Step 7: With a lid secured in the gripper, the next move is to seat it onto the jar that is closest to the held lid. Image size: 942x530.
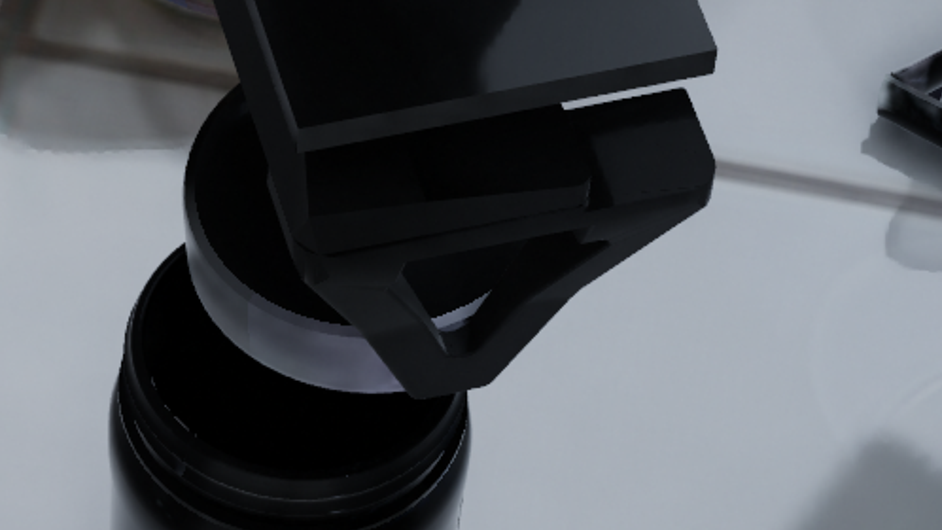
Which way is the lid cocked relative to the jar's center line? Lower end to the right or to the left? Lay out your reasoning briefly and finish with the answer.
Lower end at [373, 240]
10 mm back along its center line: [372, 206]
If it were straight, that would be at [377, 205]
The difference has a component of 4.6 px to the left
At about 5.83 px/mm, that's 4.6 / 5.83 = 0.8 mm
Its upper end leans asin(0.8 / 10) = 5° that way, so its lower end points to the right
Answer: right

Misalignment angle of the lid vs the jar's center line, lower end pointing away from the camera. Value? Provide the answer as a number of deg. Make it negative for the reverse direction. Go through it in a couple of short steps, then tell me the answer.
If it were straight, the lid would be seen about 37° from end-on
It's seen about 37° from end-on
Its upper end leans 37 - 37 = 0°
Answer: 0

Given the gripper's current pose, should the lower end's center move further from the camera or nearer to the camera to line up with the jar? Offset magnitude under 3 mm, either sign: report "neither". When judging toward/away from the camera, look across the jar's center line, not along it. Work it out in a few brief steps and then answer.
Lower end at [373, 240], jar at [297, 341]
Gap along the axis ≈ 4.4 mm
Pushed straight on, it lands at [371, 255]
Its miss has a component of 92.4 px further from the camera
Scale that way ≈ 4.66 px/mm
Offset = 92.4 / 4.66 = 19.8 mm
Answer: nearer

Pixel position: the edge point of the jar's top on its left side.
[128, 325]

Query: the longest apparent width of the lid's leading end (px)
374 px

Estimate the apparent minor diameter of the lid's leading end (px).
299 px

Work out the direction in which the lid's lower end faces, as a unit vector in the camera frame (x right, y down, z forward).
[0.02, 0.58, 0.82]

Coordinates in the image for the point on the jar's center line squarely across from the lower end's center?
[298, 326]
